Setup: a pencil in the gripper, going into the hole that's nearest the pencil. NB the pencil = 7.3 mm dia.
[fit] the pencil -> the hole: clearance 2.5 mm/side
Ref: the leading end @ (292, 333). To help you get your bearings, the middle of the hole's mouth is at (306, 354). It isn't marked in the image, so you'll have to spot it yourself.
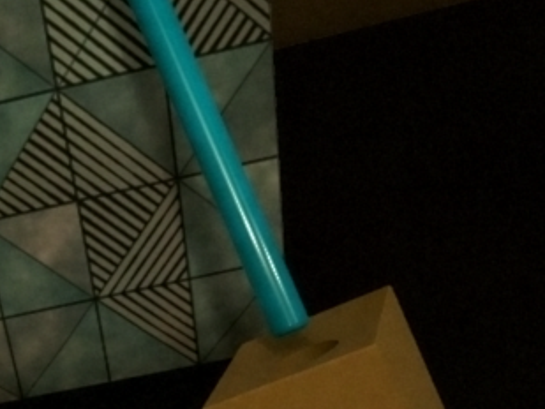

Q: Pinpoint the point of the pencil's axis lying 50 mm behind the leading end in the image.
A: (191, 99)
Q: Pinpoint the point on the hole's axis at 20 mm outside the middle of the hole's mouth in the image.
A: (262, 258)
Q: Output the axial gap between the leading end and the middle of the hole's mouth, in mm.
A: 4.2 mm
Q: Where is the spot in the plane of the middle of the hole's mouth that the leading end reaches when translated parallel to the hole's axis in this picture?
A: (301, 352)
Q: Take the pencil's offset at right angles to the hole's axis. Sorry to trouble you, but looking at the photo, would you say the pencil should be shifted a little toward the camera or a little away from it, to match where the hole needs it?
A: toward
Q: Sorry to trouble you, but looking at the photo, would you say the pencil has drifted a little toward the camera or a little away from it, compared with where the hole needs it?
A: away
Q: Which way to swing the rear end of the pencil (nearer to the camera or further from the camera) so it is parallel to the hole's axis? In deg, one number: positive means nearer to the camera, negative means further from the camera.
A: +18
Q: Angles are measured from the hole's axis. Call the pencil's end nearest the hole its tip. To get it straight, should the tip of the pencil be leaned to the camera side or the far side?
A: Lean it 18° to the far side.
